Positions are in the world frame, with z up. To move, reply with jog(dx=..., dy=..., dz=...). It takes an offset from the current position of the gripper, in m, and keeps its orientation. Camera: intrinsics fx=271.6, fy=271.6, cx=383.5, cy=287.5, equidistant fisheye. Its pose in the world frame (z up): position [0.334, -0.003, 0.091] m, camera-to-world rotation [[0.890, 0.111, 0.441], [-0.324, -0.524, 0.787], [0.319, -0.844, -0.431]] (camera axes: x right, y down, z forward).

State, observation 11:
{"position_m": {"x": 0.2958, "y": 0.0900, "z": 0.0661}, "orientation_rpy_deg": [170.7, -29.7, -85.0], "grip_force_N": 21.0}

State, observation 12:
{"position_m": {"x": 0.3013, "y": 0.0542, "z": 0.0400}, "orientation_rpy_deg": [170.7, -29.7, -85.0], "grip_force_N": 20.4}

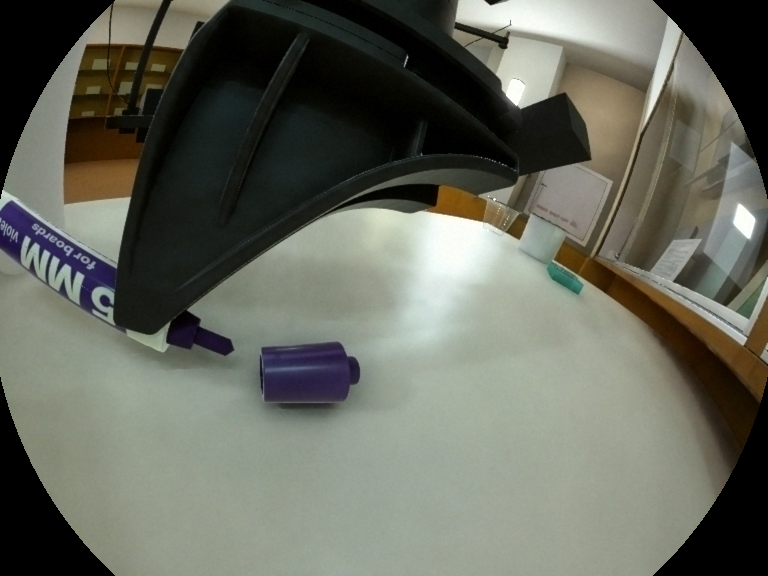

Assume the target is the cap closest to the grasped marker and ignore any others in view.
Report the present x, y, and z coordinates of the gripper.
{"x": 0.3013, "y": 0.0542, "z": 0.0400}

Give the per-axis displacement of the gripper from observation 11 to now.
{"x": 0.0055, "y": -0.0358, "z": -0.0261}
